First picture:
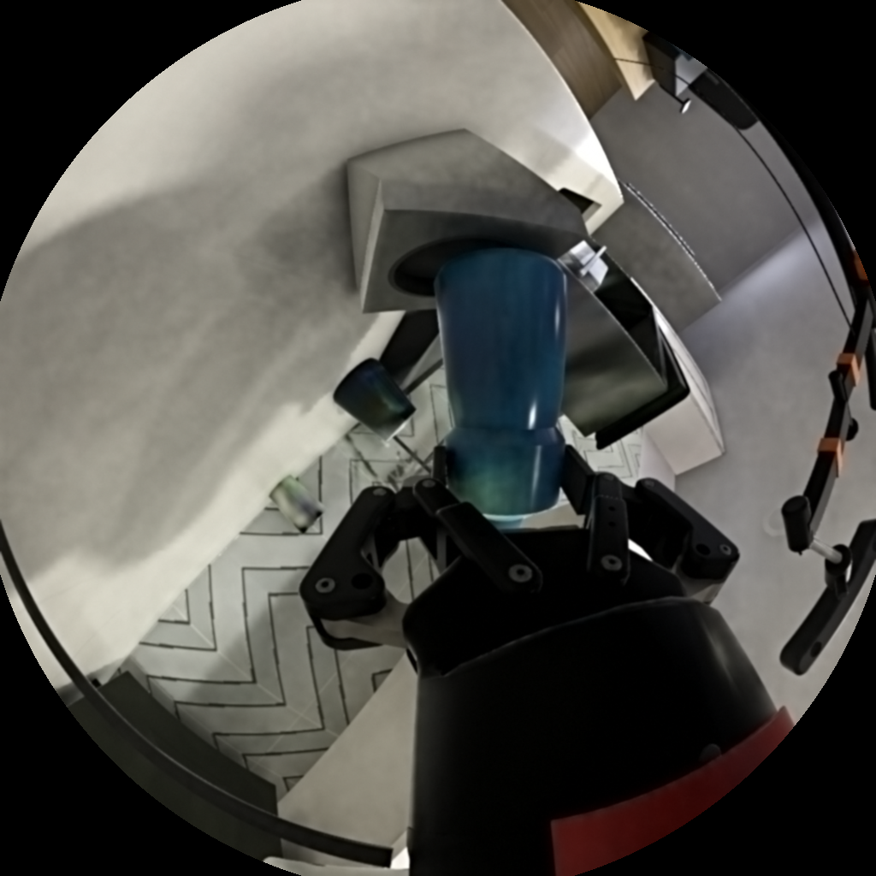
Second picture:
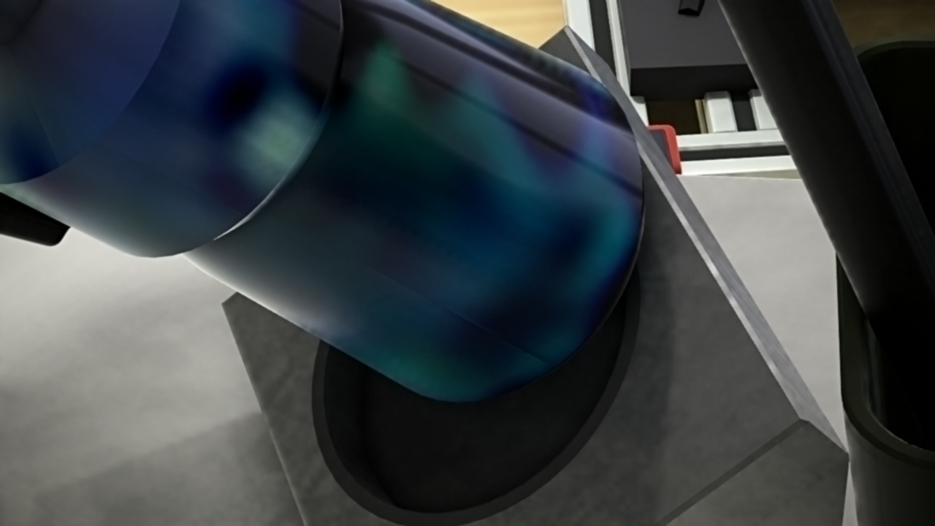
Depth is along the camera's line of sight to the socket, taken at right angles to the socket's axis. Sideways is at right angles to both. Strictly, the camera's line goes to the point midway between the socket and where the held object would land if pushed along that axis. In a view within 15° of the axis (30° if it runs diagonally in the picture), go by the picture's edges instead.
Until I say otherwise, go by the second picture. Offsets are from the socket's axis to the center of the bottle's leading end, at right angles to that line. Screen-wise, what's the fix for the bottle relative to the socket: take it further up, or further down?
Take it further down on the screen.

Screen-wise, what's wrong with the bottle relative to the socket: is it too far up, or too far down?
It's too far up on the screen.

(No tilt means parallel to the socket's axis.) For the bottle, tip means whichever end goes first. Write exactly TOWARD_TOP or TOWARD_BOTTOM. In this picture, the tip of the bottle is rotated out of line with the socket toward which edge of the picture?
TOWARD_TOP
